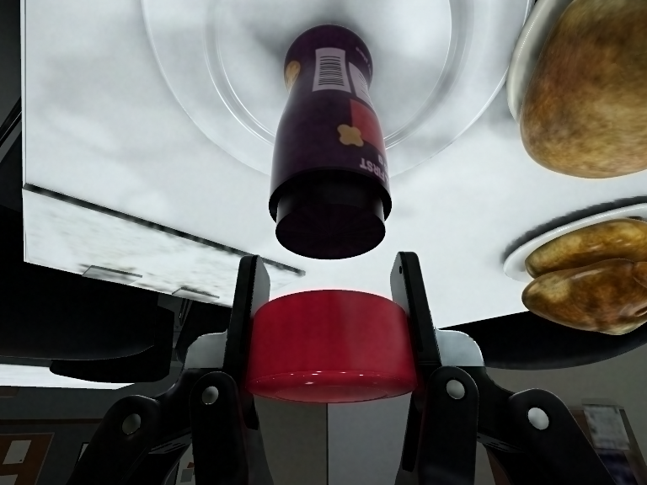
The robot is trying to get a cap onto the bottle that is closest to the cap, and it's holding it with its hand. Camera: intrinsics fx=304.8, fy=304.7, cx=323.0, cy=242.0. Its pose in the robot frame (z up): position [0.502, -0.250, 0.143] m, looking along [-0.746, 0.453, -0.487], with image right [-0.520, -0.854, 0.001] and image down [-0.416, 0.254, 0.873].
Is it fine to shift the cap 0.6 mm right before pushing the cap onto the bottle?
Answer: No. Tilt the cap's rear end 5° to the far side, pivoting on its leading end. Then make that move, and slide it straight on.
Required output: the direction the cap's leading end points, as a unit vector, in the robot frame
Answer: [-0.08, 0.05, -1.00]
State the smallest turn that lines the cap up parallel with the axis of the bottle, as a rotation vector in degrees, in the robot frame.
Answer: [-3, -4, 0]
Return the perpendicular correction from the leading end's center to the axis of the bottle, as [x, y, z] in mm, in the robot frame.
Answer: [0.0, -0.6, 0.0]
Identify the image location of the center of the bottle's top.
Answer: (330, 236)
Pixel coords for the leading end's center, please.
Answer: (329, 321)
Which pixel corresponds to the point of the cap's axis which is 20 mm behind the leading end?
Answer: (331, 386)
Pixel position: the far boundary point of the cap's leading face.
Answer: (330, 343)
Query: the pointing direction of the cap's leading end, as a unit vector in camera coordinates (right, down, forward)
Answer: [0.00, -0.83, 0.56]
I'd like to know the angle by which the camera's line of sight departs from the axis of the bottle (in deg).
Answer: 60°
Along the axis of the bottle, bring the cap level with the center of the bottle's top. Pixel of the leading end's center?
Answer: (328, 236)
